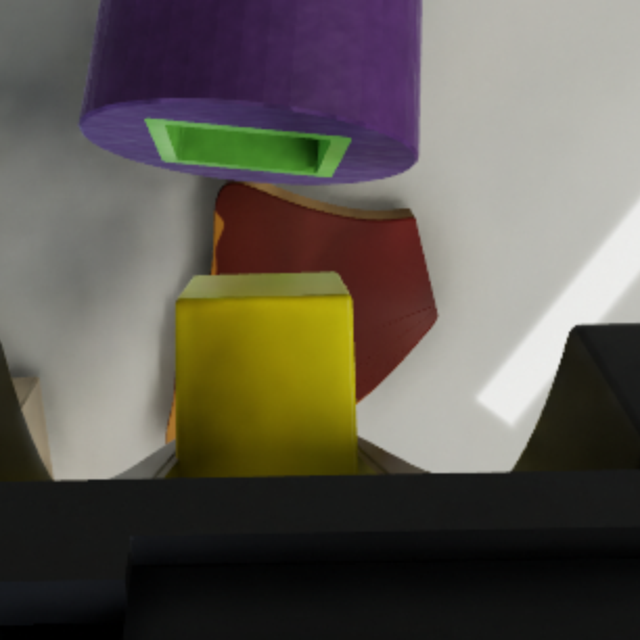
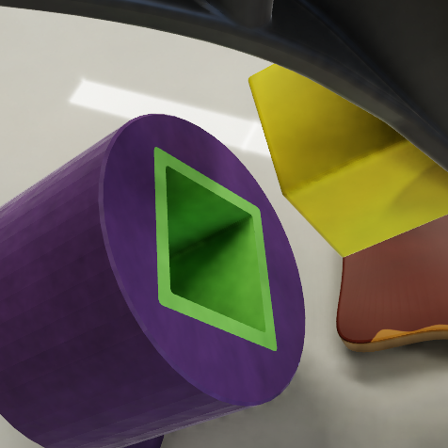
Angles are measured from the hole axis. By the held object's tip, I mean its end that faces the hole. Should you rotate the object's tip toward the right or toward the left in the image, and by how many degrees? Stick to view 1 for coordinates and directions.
Toward the right, 7°

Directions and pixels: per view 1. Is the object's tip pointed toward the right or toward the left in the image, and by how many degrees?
Toward the left, 7°

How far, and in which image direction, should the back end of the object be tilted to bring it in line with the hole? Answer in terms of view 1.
7° to the left

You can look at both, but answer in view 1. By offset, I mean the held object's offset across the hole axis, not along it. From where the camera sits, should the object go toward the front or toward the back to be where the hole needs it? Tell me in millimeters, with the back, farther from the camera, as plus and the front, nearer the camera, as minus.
+5.1 mm

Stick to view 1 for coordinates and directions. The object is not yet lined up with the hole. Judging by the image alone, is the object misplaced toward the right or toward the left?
Toward the right

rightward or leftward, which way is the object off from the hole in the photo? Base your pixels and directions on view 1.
rightward

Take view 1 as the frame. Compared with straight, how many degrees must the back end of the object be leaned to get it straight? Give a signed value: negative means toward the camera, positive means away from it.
-12°

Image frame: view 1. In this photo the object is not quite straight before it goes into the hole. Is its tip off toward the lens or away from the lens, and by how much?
Toward the lens, 12°

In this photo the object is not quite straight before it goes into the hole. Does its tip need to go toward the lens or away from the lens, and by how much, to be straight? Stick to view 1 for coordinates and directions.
Away from the lens, 12°
